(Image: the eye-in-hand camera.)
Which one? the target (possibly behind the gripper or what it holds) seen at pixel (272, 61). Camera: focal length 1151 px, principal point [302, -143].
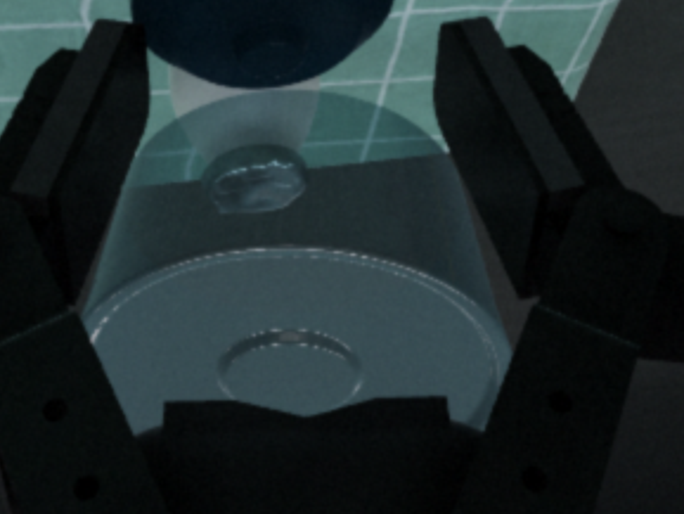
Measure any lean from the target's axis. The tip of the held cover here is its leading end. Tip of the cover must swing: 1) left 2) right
1
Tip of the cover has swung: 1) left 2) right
2
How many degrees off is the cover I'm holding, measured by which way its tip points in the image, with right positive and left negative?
7°
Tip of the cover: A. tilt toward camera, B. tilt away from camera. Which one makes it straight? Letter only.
A
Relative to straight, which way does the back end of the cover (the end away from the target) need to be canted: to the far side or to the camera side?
Far side
